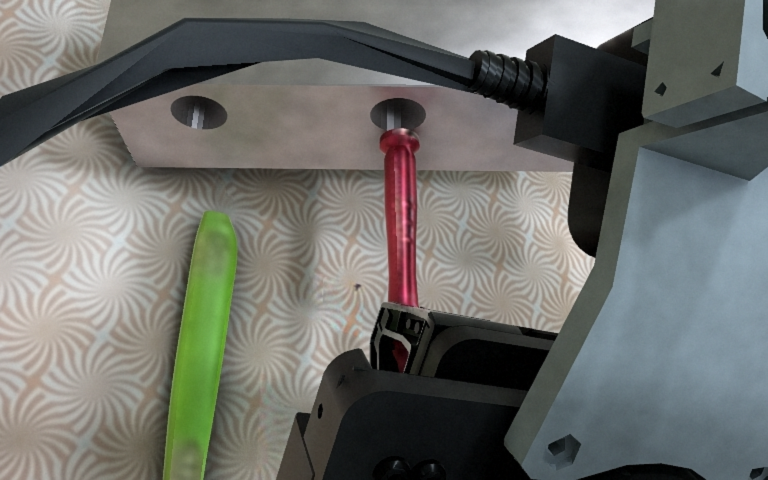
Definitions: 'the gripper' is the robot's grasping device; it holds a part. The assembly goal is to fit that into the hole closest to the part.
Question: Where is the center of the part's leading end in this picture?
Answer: (399, 138)

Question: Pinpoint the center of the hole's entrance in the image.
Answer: (398, 115)

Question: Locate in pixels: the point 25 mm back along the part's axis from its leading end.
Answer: (400, 201)

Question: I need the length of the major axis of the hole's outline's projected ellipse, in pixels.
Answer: 56

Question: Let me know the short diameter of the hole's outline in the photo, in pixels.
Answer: 34

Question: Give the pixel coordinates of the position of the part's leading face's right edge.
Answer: (419, 137)

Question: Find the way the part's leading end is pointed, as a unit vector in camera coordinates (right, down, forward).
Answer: [-0.01, -0.88, 0.48]

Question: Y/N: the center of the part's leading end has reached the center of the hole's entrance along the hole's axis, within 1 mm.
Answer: Yes

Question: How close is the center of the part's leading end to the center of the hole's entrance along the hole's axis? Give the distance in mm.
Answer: 0.8 mm

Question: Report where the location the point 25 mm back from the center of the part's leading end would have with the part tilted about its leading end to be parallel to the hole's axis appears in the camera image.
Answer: (399, 202)

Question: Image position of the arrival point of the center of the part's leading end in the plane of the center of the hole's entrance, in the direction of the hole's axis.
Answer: (399, 135)

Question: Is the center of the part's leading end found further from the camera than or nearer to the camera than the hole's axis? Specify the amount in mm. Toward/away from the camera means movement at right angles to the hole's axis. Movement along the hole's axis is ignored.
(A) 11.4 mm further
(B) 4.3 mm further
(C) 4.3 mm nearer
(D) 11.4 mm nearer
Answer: A

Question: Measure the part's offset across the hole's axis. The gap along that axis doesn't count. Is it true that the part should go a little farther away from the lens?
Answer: No

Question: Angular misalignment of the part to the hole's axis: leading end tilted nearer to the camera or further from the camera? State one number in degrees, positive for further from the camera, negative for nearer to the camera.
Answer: +1.4

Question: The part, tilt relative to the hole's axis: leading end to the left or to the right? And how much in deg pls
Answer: 0.8 degrees left
